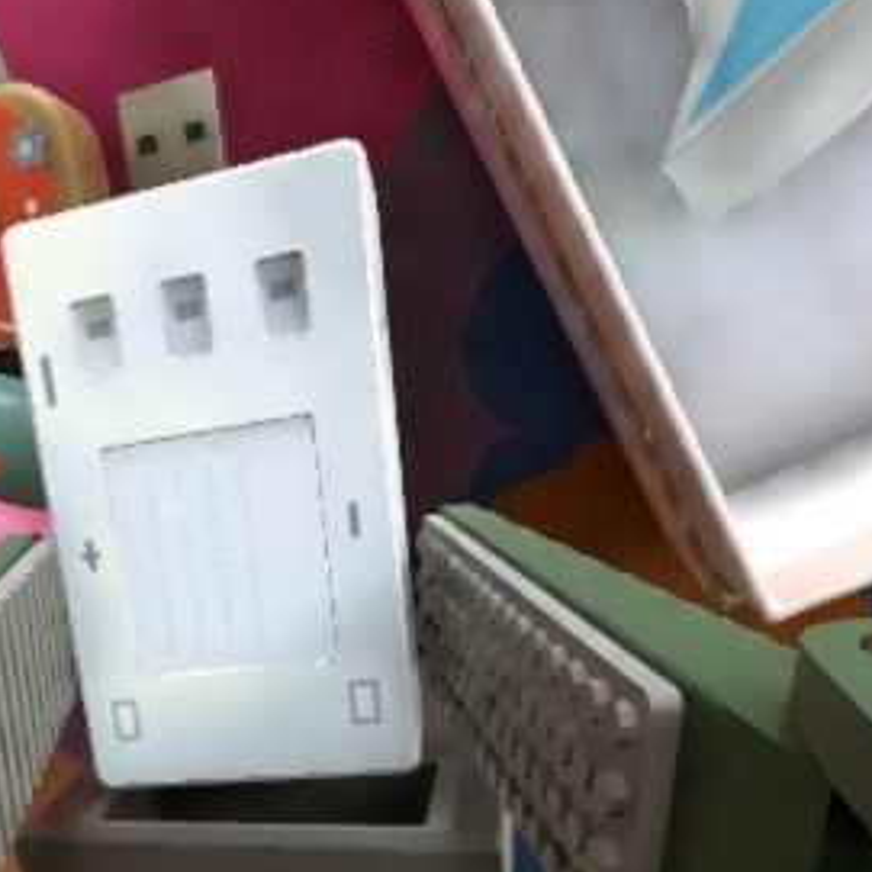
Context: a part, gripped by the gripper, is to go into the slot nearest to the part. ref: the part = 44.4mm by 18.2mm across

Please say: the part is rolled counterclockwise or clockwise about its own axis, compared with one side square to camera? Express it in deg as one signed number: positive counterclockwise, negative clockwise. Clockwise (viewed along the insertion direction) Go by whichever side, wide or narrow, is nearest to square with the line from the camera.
-13
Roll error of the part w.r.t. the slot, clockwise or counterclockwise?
Counterclockwise
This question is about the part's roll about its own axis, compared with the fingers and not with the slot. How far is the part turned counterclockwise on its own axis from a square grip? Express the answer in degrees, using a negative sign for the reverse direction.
-13
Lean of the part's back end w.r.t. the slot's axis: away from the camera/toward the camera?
Away
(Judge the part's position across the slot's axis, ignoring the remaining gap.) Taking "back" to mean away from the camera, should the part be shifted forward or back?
forward
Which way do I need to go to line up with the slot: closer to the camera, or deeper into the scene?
Closer to the camera.
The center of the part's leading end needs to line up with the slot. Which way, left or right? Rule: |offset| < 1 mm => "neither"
neither
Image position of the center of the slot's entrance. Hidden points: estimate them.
(268, 791)
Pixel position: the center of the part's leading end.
(263, 761)
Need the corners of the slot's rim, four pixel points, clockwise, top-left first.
(147, 764), (438, 761), (426, 826), (97, 820)
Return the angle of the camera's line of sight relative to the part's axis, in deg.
72°
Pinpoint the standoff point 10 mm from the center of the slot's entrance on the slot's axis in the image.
(258, 726)
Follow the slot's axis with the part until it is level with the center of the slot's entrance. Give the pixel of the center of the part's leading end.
(266, 786)
